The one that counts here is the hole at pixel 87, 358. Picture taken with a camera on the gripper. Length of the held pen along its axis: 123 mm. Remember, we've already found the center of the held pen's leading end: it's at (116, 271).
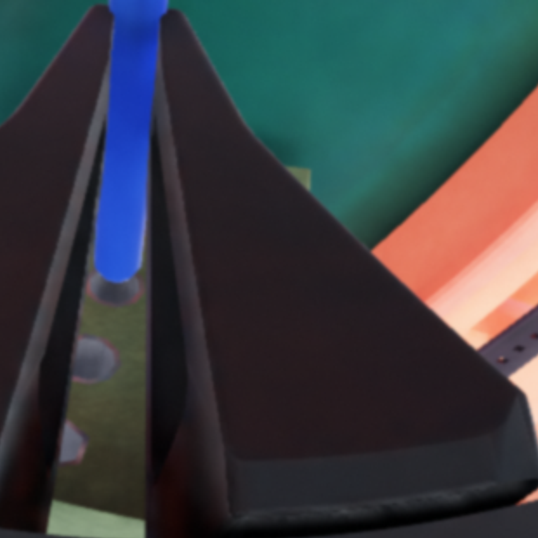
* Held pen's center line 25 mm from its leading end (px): (124, 169)
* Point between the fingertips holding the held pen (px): (135, 38)
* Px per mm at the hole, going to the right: 5.9
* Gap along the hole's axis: 15 mm
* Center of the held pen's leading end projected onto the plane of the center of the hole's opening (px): (110, 322)
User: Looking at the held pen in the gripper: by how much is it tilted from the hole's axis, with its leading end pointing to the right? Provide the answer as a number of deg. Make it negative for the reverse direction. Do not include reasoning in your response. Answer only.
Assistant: 1
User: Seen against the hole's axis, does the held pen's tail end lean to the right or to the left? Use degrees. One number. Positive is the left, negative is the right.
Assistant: 1
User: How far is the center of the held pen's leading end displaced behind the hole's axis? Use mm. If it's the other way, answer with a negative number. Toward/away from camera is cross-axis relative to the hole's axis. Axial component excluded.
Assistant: 9
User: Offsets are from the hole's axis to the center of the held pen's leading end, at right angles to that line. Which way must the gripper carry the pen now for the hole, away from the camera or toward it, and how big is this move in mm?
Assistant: Toward the camera, 9 mm.
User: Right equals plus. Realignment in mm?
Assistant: -3 mm
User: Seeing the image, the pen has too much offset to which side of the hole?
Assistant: The right
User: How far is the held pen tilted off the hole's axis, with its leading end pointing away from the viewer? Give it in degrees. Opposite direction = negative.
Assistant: 2
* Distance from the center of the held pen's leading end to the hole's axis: 10 mm
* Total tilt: 2°
